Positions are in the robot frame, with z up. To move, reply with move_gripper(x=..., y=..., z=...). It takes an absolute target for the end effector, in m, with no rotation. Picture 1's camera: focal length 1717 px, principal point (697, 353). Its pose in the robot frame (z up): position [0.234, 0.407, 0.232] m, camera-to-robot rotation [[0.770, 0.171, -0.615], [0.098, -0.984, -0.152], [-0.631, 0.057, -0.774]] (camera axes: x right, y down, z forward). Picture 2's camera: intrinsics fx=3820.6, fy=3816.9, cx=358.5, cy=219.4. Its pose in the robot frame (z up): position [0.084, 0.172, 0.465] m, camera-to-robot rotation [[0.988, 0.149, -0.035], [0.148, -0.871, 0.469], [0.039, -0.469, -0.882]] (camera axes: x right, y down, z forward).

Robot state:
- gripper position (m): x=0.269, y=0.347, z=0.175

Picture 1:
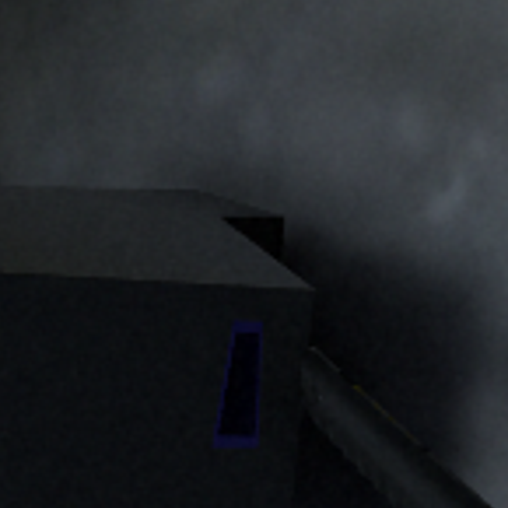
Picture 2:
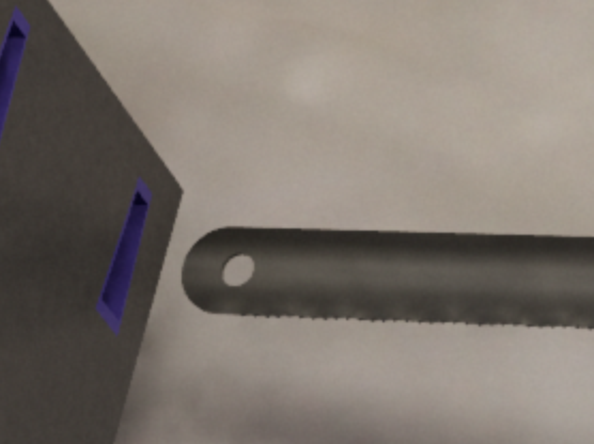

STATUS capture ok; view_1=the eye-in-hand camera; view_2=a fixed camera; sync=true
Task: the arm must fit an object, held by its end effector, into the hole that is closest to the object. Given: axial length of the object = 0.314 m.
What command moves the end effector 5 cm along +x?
move_gripper(x=0.319, y=0.347, z=0.175)
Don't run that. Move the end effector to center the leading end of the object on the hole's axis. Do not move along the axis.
move_gripper(x=0.266, y=0.345, z=0.181)
